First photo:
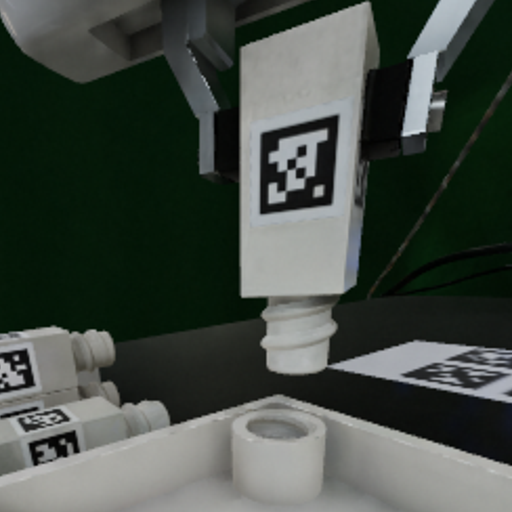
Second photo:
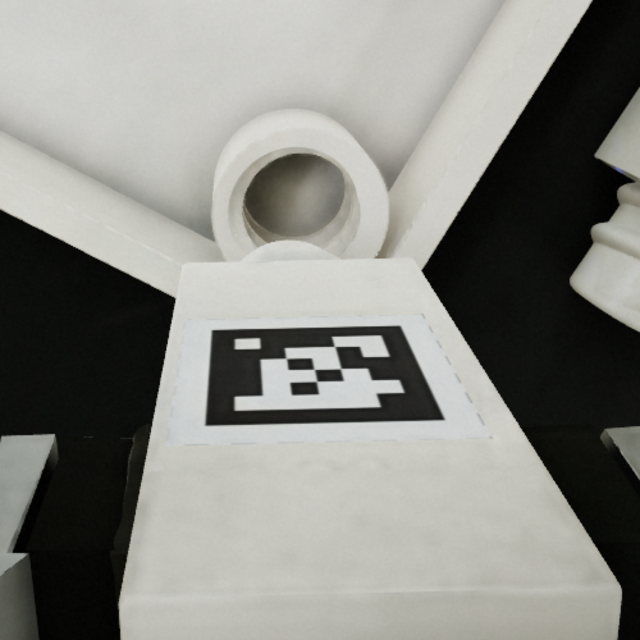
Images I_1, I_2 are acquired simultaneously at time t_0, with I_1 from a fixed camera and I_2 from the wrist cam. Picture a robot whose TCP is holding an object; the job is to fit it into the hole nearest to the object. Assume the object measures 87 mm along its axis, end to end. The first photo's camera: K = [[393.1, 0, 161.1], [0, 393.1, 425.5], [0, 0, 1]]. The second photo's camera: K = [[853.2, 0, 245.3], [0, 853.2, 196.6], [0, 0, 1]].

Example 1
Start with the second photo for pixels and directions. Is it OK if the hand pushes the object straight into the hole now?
Not yet. Move the object 4.7 mm right and 8.3 mm toward the camera. Then slide it straight in.
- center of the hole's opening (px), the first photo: (279, 425)
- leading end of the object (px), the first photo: (295, 367)
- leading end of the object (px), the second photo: (287, 296)
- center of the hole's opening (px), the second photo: (296, 211)
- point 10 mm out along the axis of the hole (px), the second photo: (300, 226)
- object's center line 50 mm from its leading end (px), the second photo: (315, 468)
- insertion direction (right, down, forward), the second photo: [-0.02, -0.25, 0.97]
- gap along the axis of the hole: 18.9 mm
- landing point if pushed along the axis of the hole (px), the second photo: (280, 259)
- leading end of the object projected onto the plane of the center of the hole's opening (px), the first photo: (293, 417)
